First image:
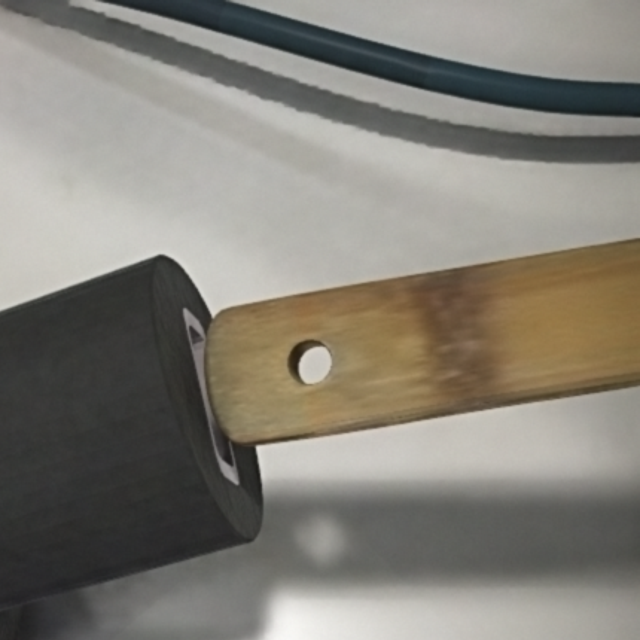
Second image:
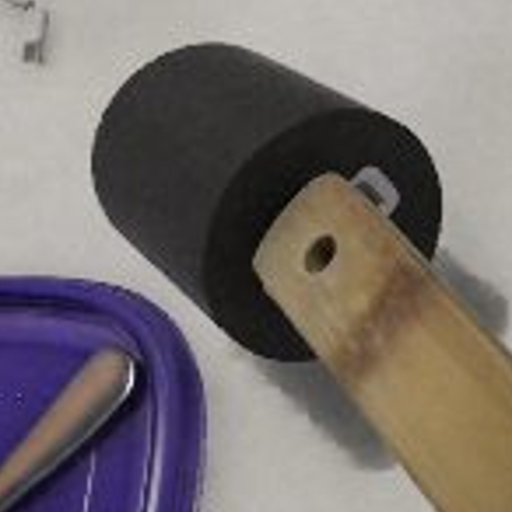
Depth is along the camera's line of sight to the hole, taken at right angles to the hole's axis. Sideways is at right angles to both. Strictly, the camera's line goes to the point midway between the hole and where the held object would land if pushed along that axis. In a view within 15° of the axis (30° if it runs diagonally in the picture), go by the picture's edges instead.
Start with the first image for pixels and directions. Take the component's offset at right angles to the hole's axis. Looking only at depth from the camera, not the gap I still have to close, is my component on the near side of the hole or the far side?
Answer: It's on the near side.

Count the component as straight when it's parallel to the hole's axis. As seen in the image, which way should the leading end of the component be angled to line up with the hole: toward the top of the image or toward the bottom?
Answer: bottom

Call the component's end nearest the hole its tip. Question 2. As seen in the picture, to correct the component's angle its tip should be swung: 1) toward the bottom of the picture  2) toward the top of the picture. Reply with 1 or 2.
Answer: 1

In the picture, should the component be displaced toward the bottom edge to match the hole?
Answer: Yes

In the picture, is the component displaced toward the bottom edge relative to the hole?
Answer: No

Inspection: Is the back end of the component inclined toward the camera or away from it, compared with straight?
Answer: The back end is inclined 3° toward the camera.

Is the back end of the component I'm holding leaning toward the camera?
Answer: Yes.

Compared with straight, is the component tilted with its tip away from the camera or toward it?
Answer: It's tilted with its tip away from the camera.
